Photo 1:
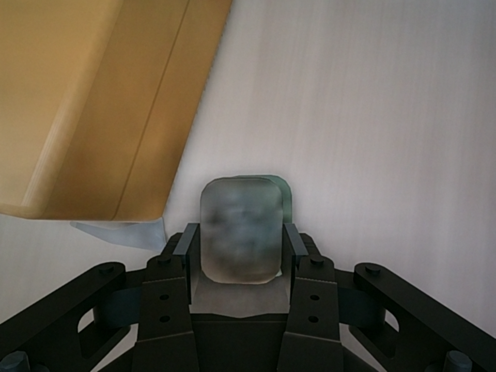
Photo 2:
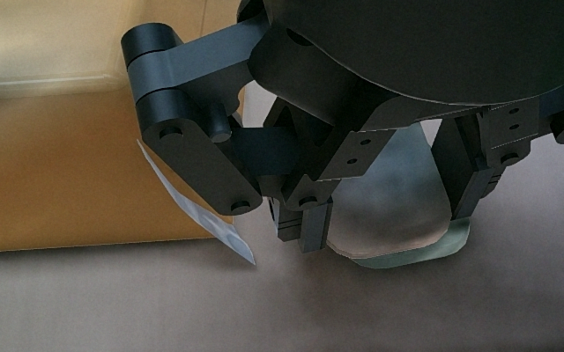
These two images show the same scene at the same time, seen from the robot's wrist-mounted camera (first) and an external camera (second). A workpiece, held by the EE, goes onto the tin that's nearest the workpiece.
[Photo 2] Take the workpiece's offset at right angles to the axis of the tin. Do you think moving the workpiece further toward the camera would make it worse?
Yes
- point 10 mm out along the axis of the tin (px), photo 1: [256, 224]
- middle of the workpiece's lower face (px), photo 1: [241, 230]
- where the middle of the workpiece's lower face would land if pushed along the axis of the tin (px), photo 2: [369, 200]
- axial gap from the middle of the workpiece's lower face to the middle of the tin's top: 10.5 mm
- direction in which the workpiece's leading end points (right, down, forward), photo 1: [-0.01, -0.19, 0.98]
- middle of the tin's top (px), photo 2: [389, 190]
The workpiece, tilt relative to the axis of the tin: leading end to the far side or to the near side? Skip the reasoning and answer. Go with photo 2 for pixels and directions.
far side
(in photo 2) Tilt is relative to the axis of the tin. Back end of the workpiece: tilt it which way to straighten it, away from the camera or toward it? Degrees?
Away from the camera, 18°
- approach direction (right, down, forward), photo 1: [-0.02, 0.13, 0.99]
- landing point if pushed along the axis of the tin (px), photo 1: [241, 230]
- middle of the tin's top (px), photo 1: [255, 224]
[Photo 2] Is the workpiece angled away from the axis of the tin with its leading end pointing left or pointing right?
left
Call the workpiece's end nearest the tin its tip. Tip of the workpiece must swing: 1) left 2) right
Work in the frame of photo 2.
2
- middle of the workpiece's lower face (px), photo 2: [370, 176]
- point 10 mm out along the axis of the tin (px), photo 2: [390, 166]
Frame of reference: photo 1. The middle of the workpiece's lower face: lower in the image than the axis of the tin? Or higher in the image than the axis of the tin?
lower
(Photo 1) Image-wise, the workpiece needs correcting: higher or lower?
Higher
